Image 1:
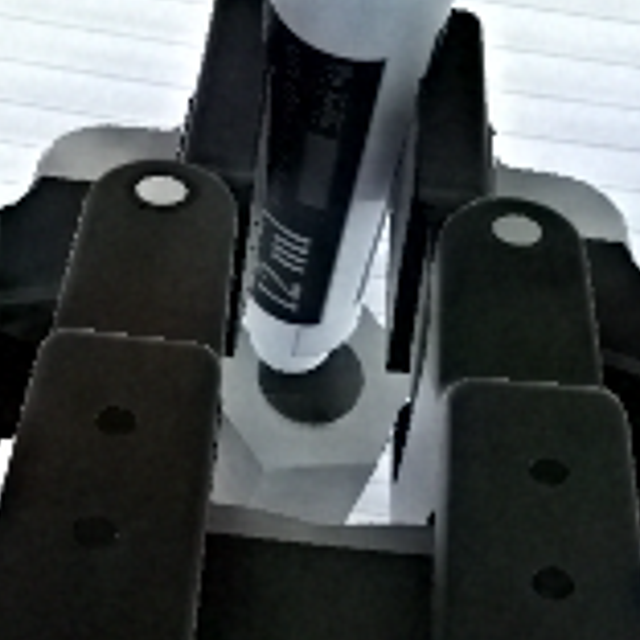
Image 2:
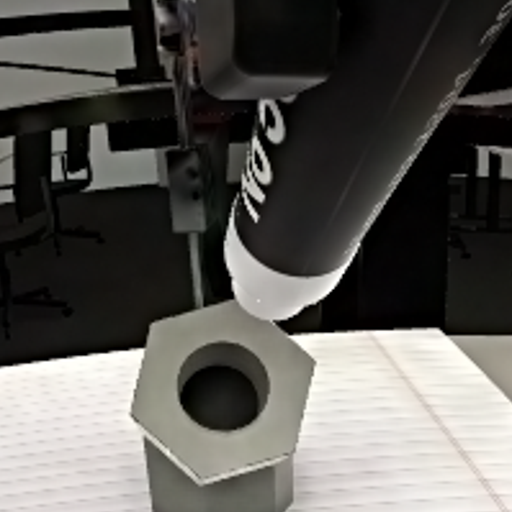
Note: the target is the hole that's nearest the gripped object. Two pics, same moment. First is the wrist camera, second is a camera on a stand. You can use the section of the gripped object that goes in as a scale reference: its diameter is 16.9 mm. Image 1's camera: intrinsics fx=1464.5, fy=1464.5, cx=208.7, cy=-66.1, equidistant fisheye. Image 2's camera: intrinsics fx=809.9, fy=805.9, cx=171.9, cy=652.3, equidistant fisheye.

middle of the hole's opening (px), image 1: (310, 375)
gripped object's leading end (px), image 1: (292, 334)
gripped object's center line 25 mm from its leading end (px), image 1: (306, 263)
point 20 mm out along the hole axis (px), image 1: (331, 321)
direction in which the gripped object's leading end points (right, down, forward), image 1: [-0.02, 0.61, 0.80]
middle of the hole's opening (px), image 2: (223, 386)
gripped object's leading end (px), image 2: (271, 285)
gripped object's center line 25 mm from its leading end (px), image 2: (299, 216)
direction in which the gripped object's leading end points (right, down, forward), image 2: [-0.03, -0.07, 1.00]
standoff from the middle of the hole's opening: 34.0 mm
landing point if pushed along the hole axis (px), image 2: (255, 331)
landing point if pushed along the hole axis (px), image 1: (260, 425)
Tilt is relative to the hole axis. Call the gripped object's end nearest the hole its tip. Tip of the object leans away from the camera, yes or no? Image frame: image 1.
Yes
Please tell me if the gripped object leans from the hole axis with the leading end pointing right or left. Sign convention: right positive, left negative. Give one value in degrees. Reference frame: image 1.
3
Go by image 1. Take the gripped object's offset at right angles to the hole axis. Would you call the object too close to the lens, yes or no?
Yes
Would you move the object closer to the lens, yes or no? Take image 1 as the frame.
No
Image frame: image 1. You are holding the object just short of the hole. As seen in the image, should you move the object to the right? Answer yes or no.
Yes
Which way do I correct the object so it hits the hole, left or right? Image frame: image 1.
right
